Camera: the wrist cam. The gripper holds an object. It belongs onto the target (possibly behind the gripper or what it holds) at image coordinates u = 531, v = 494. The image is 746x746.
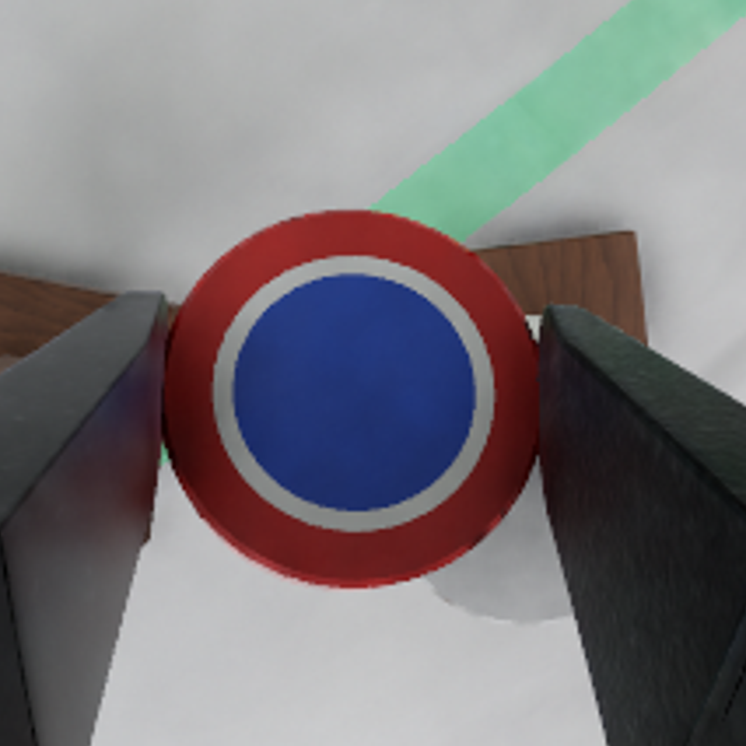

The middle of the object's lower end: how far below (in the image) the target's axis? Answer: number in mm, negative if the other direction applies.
-15.3

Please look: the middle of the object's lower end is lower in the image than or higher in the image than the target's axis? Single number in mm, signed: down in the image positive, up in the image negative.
-15.3

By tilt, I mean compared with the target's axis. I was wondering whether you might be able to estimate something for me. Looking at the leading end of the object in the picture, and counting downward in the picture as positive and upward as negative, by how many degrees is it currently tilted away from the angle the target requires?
+23°

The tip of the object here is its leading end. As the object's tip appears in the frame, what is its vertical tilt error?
Tip tilted down

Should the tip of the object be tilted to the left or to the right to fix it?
The tip should be tilted to the right.

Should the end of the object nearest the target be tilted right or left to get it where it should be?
right

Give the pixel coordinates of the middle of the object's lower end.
(345,414)

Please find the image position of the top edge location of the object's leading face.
(340,247)

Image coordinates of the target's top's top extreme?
(536,347)

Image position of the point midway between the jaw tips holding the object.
(353,351)

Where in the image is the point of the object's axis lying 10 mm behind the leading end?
(352,395)

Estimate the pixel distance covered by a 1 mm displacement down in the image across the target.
7.0

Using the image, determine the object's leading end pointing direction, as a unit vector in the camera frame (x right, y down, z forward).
[-0.01, 0.38, 0.93]

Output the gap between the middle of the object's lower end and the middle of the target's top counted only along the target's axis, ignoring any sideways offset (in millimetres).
22.9

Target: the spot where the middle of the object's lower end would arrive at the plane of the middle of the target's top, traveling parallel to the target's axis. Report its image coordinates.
(367,380)

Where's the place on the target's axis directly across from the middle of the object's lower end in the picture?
(538,547)
